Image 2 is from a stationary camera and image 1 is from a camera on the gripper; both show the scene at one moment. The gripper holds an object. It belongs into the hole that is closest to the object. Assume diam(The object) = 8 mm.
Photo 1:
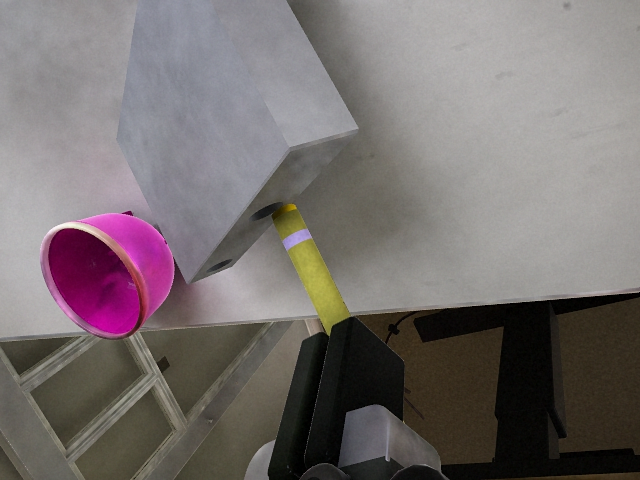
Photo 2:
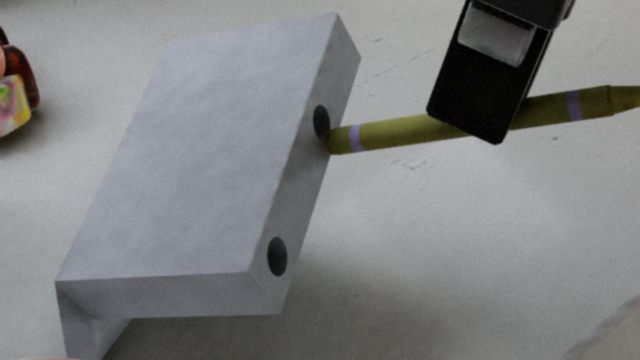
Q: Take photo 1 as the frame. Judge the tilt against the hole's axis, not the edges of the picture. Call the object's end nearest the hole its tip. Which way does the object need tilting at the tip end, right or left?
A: Left
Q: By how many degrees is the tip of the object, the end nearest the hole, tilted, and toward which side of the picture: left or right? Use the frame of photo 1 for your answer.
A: 2° to the right
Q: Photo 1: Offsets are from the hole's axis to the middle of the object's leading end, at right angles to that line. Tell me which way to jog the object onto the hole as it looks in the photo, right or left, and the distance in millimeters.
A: Left, 4.3 millimeters
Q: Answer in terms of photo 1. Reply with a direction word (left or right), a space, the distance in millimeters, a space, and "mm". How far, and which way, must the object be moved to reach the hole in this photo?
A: left 4.3 mm
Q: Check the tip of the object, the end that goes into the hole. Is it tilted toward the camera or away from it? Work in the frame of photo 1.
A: Away from it
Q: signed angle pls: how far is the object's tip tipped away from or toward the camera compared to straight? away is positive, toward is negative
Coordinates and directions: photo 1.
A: +2°
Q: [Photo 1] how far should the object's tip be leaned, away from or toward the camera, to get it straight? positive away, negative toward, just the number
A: -2°
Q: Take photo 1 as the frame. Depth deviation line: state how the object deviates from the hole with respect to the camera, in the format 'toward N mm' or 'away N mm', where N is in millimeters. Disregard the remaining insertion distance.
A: away 4.9 mm
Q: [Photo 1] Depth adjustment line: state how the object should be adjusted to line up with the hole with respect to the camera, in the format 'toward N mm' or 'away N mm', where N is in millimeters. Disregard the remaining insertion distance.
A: toward 4.9 mm
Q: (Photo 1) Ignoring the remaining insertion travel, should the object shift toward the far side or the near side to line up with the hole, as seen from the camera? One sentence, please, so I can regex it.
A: It should shift toward the near side.
